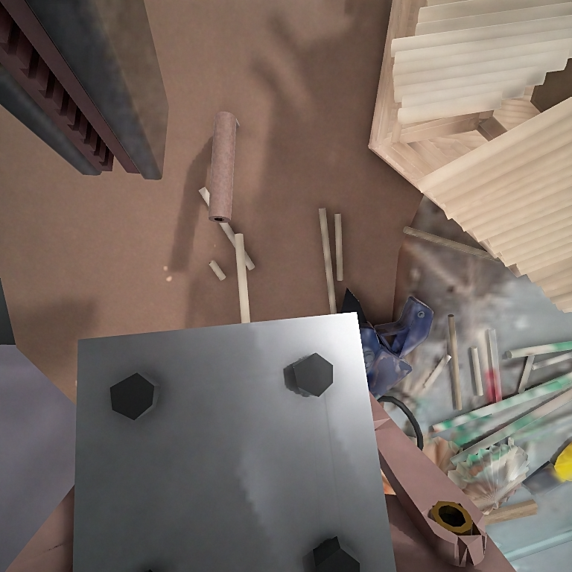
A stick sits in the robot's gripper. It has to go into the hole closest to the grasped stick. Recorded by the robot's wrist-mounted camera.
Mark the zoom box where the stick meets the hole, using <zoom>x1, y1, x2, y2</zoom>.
<zoom>190, 190, 290, 290</zoom>
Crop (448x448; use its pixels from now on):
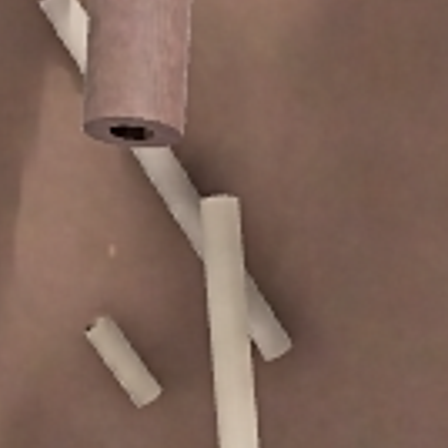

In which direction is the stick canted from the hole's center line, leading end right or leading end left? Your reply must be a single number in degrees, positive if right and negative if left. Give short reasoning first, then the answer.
Leading end at [219, 201]
20 mm back along its center line: [233, 375]
If it were straight, that would be at [210, 376]
The difference has a component of 23.0 px right
At about 9.08 px/mm, that's 23.0 / 9.08 = 2.5 mm
Its rear end leans asin(2.5 / 20) = 7° that way, so its leading end points left
So: -7

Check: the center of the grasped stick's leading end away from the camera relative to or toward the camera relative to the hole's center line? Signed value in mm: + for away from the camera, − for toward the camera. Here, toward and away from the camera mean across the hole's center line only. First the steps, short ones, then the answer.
Leading end at [219, 201], hole at [132, 132]
Gap along the axis ≈ 6.2 mm
Pushed straight in, it lands at [222, 148]
Its miss has a component of 7.3 px away from the camera
Scale that way ≈ 2.73 px/mm
Offset = 7.3 / 2.73 = 2.7 mm
So: 2.7
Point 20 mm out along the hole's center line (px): [122, 310]
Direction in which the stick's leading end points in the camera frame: [-0.09, -0.99, 0.11]
